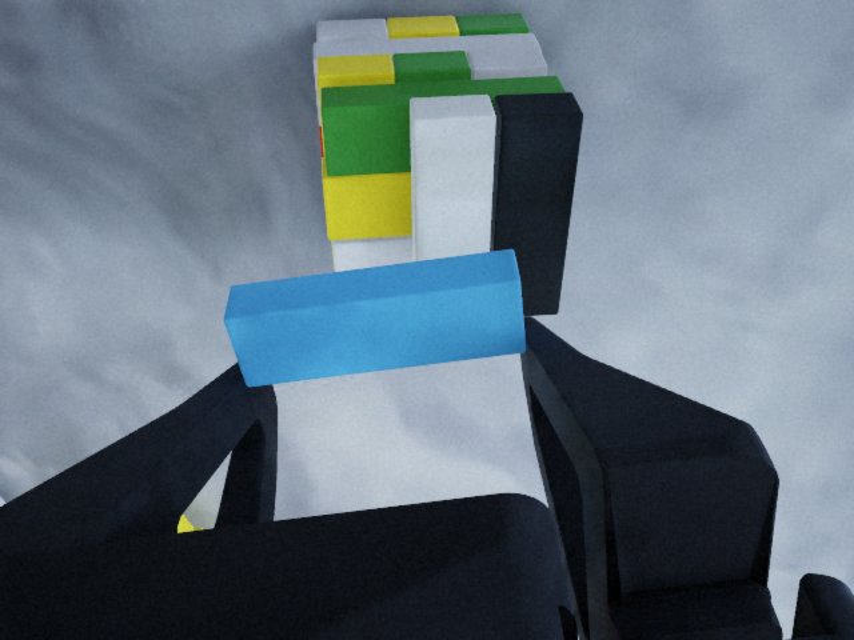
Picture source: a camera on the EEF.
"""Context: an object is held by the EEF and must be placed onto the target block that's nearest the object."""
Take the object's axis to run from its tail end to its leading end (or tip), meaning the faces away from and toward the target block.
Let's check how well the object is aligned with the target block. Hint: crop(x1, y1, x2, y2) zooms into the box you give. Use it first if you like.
crop(170, 30, 590, 450)
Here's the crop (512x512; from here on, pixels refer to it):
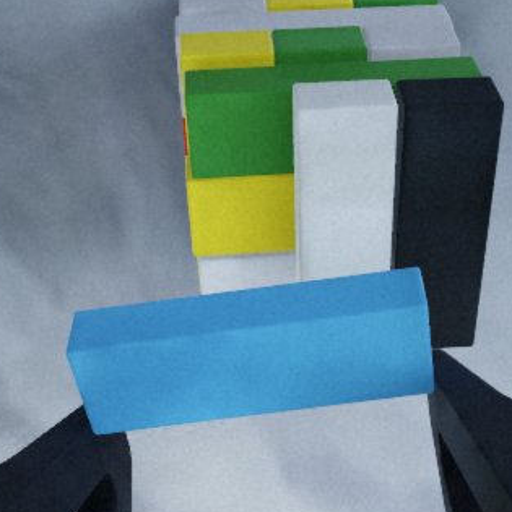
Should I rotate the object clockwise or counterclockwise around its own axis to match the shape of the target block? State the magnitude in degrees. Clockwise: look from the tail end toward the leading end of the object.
6° clockwise
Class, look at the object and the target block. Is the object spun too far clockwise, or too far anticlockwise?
anticlockwise
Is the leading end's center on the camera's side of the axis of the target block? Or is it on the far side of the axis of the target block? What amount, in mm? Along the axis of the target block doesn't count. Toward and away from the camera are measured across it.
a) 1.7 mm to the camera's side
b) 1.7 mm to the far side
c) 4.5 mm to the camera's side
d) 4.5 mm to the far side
c
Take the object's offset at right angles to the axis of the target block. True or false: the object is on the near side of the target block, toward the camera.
True
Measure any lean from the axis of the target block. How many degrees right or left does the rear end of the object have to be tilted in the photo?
3° right.
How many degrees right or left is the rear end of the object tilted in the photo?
3° left.
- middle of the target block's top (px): (242, 217)
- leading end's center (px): (254, 331)
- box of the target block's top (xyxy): [183, 173, 297, 259]
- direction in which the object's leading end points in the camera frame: [-0.04, -0.62, 0.78]
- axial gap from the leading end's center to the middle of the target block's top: 39.1 mm
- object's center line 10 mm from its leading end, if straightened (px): (258, 374)
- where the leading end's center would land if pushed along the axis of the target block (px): (242, 196)
